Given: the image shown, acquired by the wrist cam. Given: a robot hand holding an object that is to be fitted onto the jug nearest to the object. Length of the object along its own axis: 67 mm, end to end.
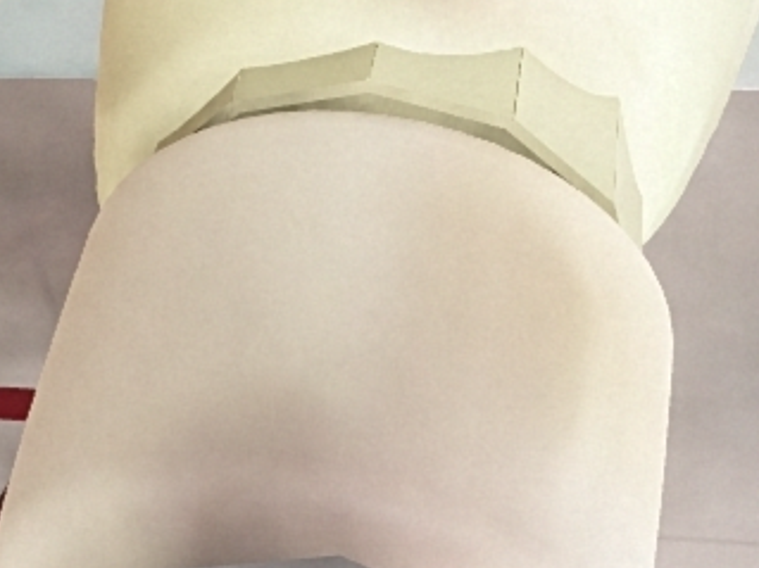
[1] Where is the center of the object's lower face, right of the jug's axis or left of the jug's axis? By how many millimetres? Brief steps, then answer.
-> Leading end at [375, 315], jug at [381, 281]
Gap along the axis ≈ 4.4 mm
Pushed straight on, it lands at [381, 283]
Its miss has a component of 0.9 px right
Scale that way ≈ 9.92 px/mm
Offset = 0.9 / 9.92 = 0.1 mm
Answer: right, 0.1 mm
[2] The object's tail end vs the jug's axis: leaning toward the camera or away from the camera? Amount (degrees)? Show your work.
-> Leading end at [375, 315]
20 mm back along its center line: [339, 488]
If it were straight, that would be at [342, 478]
The difference has a component of 10.5 px away from the camera
At about 6.51 px/mm, that's 10.5 / 6.51 = 1.6 mm
Its tail end leans asin(1.6 / 20) = 5° that way, so its leading end points toward the camera
Answer: away, 5 deg
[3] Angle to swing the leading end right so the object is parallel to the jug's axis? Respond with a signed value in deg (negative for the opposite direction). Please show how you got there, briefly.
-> Leading end at [375, 315]
20 mm back along its center line: [339, 488]
If it were straight, that would be at [342, 478]
The difference has a component of 1.4 px left
At about 11.15 px/mm, that's 1.4 / 11.15 = 0.1 mm
Its tail end leans asin(0.1 / 20) = 0° that way
Answer: 0
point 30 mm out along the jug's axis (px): [331, 529]
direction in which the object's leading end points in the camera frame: [0.17, -0.75, 0.64]
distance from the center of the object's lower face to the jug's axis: 0.2 mm
